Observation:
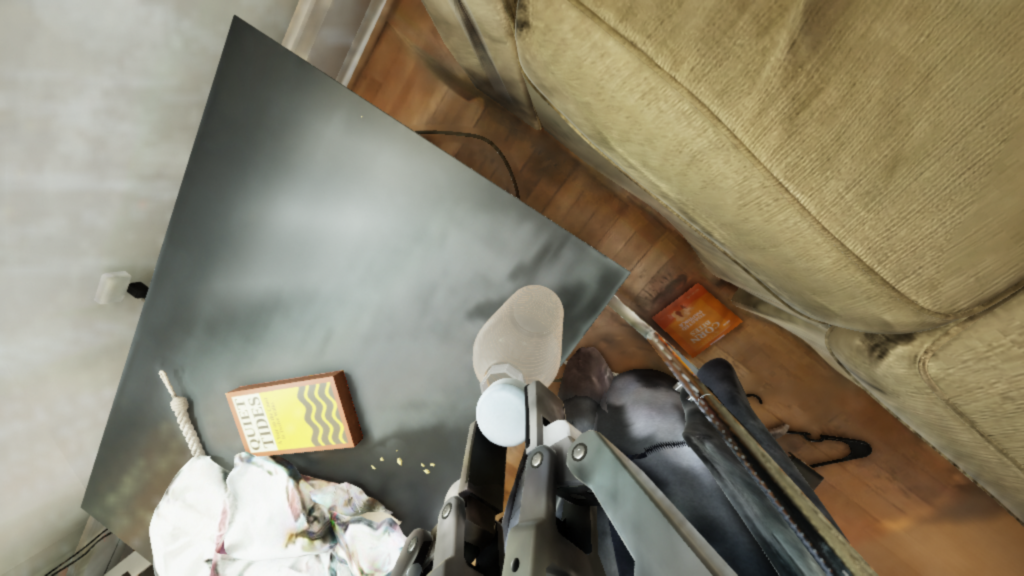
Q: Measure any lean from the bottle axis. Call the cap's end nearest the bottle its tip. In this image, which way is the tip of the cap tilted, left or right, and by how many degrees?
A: Right, 4 degrees
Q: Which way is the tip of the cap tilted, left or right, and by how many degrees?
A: Right, 4 degrees
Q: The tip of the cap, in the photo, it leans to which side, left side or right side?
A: right
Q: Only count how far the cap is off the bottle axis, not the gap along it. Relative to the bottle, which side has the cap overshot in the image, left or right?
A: Right
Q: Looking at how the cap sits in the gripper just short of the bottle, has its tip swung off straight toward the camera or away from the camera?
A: Its tip has swung 11° away from the camera.
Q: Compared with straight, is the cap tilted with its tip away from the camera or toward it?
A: It's tilted with its tip away from the camera.
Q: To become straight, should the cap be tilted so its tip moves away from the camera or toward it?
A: It should be tilted so its tip moves toward the camera.
